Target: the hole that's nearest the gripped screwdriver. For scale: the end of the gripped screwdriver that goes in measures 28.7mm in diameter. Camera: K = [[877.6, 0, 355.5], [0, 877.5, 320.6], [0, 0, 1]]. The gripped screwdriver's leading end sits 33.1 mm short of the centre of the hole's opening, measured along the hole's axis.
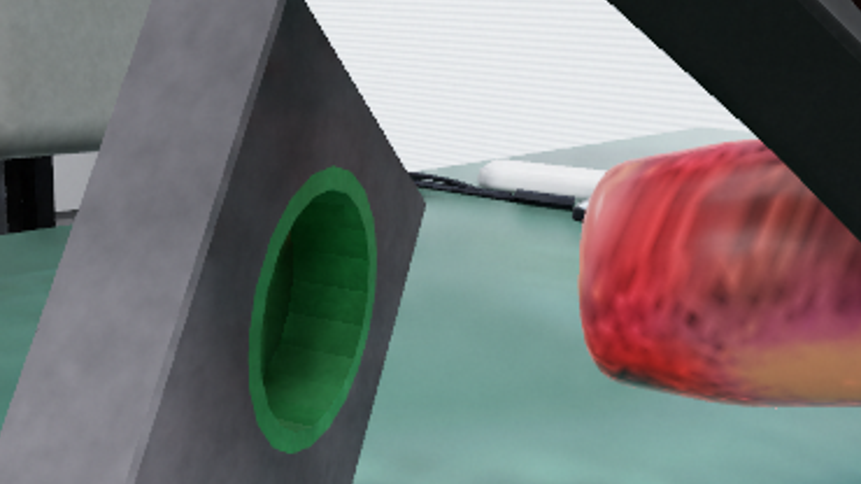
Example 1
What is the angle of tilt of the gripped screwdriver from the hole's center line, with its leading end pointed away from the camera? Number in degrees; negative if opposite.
9

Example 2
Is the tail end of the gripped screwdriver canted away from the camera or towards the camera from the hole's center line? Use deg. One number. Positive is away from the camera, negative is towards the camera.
-9

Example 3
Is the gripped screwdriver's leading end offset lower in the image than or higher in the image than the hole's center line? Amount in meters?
0.0106 m higher

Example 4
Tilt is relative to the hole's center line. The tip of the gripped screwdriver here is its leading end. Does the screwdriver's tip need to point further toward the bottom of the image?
No

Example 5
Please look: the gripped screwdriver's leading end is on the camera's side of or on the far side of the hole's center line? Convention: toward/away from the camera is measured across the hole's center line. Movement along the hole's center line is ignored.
Far side
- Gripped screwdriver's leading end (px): (603, 273)
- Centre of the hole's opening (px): (321, 311)
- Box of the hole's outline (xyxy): [261, 189, 368, 432]
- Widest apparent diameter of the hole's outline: 246 px
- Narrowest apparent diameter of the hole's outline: 100 px
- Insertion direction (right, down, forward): [-0.91, -0.17, 0.37]
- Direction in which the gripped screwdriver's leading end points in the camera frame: [-0.86, -0.03, 0.52]
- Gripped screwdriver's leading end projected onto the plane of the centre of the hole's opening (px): (354, 236)
